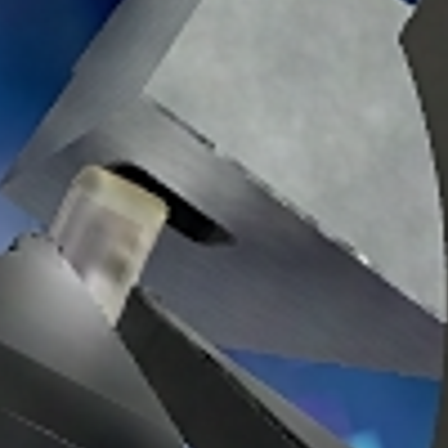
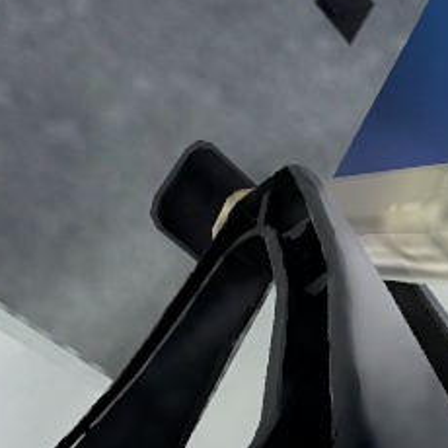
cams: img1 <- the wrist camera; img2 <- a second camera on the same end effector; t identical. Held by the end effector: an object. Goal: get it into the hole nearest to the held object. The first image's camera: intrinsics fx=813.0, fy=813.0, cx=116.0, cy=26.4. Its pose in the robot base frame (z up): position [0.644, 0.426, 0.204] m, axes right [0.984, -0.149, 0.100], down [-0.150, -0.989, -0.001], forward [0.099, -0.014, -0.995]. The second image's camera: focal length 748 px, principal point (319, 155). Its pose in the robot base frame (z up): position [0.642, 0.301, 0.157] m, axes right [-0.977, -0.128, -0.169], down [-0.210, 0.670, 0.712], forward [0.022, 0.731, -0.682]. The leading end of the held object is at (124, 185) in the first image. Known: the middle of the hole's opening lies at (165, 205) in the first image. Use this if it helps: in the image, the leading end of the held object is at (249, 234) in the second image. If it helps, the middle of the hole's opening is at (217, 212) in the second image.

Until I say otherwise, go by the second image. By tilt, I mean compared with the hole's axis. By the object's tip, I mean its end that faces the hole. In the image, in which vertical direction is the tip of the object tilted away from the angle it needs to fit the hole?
Down
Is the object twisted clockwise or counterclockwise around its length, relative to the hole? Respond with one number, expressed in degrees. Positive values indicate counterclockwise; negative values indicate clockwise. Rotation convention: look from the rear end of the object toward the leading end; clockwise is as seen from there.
7
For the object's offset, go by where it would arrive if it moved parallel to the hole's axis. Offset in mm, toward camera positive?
-5.9 mm
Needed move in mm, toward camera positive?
5.9 mm
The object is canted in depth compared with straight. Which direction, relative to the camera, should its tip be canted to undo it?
Toward the camera
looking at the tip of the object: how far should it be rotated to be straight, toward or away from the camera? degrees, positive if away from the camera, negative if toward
-6°
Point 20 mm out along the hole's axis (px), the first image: (94, 326)
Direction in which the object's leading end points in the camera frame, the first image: [0.42, -0.81, 0.42]
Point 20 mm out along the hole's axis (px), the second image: (298, 214)
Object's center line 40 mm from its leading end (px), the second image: (421, 228)
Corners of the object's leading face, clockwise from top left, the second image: (228, 188), (292, 229), (270, 279), (203, 240)
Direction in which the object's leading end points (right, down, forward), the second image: [-0.59, 0.10, 0.80]
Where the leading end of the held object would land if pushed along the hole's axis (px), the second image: (245, 234)
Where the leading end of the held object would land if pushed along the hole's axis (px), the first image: (128, 179)
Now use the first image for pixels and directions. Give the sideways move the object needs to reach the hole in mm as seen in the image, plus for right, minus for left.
+6.7 mm
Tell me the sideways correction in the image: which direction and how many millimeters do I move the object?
Right, 6.7 mm
